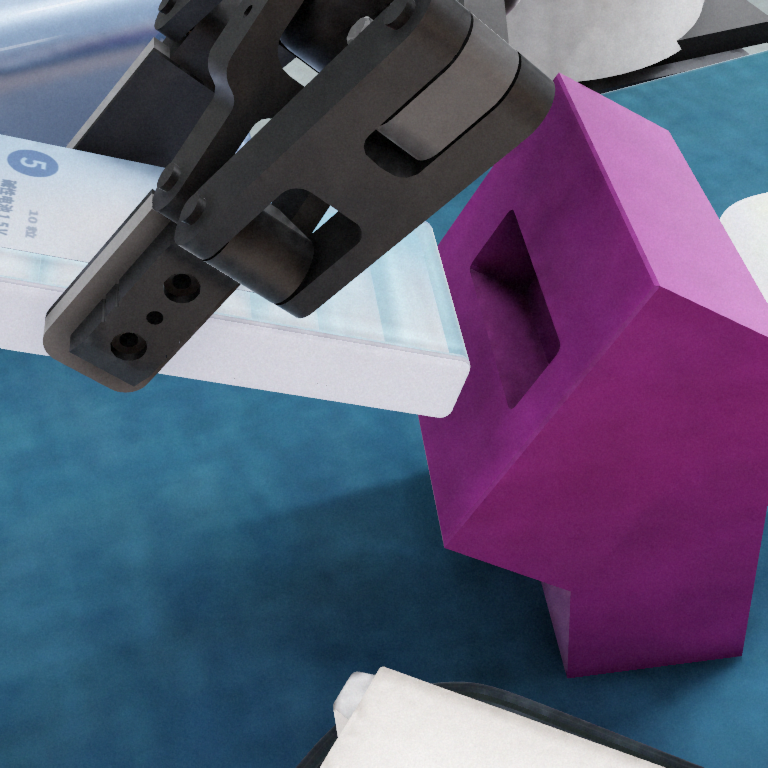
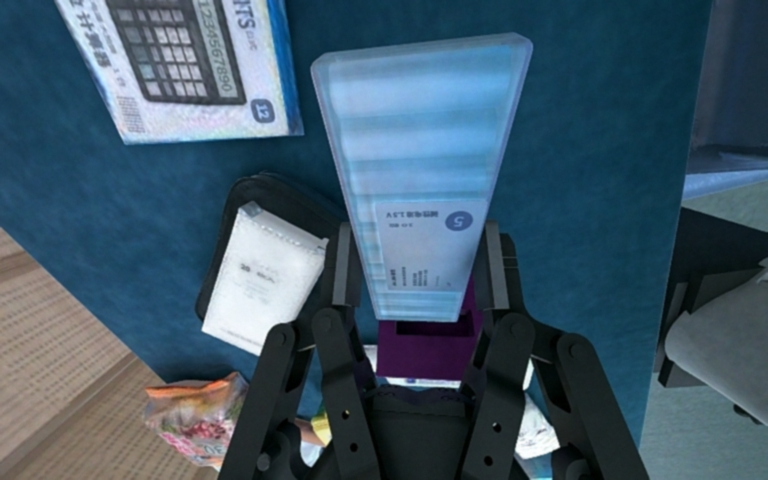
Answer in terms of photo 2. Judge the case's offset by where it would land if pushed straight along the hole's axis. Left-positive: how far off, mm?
13.7 mm
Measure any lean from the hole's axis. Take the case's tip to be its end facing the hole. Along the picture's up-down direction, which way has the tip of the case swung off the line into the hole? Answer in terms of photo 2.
Downward
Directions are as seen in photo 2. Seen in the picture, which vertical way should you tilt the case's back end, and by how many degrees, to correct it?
Down, 13°
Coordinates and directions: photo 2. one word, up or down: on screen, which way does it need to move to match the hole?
down
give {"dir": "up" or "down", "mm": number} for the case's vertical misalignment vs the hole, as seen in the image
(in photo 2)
{"dir": "up", "mm": 3.4}
